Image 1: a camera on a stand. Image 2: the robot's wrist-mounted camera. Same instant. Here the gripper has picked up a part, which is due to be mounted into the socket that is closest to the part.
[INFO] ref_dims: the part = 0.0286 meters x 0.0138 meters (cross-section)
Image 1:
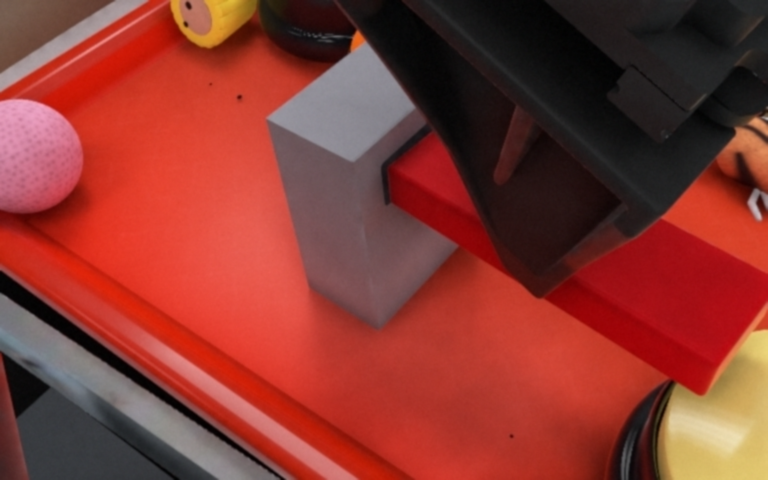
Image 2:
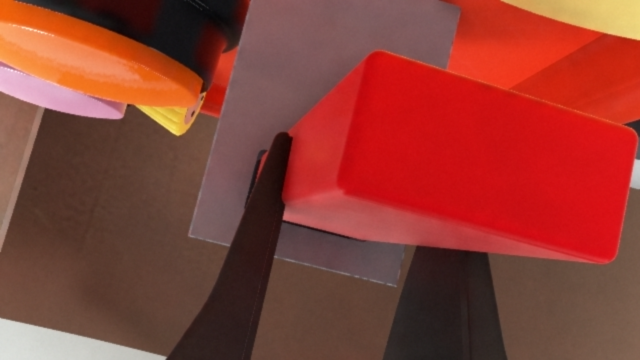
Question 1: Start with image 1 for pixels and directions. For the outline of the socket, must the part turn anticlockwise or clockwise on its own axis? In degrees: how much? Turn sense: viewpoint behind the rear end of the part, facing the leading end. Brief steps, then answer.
Across its leading end, its midline runs from (386, 185) to (457, 128)
Matched to the socket, that would run from (386, 185) to (457, 128)
So it's rolled about 0°
So: 0°
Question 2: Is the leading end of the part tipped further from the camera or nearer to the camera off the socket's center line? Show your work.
Leading end at (422, 156)
50 mm back along its center line: (581, 247)
If it were straight, that would be at (590, 235)
The difference has a component of 1.7 px nearer to the camera
At about 1.1 px/mm, that's 1.7 / 1.1 = 1.5 mm
Its rear end leans asin(1.5 / 50) = 2° that way, so its leading end points further from the camera
So: Further
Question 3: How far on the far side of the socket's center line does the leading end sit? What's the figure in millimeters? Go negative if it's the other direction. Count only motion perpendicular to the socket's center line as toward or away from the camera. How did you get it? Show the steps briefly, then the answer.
Leading end at (422, 156), socket at (418, 154)
Gap along the axis ≈ 1.8 mm
Pushed straight in, it lands at (417, 153)
Its miss has a component of 0.6 px nearer to the camera
Scale that way ≈ 1.77 px/mm
Offset = 0.6 / 1.77 = 0.3 mm
So: -0.3
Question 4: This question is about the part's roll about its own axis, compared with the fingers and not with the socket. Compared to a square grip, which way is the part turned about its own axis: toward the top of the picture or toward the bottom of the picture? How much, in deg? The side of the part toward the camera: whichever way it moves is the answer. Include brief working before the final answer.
Across its leading end, its midline runs from (386, 185) to (457, 128)
Square in the fingers, that would run from (386, 186) to (456, 127)
So it's rolled about 2° toward the top of the picture
So: Up, 2°
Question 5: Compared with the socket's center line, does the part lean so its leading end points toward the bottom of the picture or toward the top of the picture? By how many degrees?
Up, 4°
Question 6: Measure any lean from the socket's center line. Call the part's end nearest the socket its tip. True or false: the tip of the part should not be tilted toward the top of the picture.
True
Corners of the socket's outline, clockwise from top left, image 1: (380, 165), (450, 101), (451, 144), (385, 207)
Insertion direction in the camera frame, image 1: [-0.77, -0.43, 0.47]
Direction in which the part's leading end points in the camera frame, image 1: [-0.73, -0.48, 0.49]
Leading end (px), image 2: (314, 197)
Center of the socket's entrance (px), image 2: (313, 196)
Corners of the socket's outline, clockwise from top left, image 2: (259, 148), (382, 180), (367, 243), (242, 212)
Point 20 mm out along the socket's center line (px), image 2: (325, 192)
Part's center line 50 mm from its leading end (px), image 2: (376, 184)
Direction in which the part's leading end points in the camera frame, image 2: [-0.20, 0.07, 0.98]
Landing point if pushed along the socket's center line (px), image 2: (313, 197)
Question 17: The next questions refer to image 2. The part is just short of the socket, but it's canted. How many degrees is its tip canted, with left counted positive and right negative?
+4°
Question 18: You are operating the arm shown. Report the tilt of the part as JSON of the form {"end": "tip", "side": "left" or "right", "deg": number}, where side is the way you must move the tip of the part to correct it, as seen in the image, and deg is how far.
{"end": "tip", "side": "right", "deg": 4}
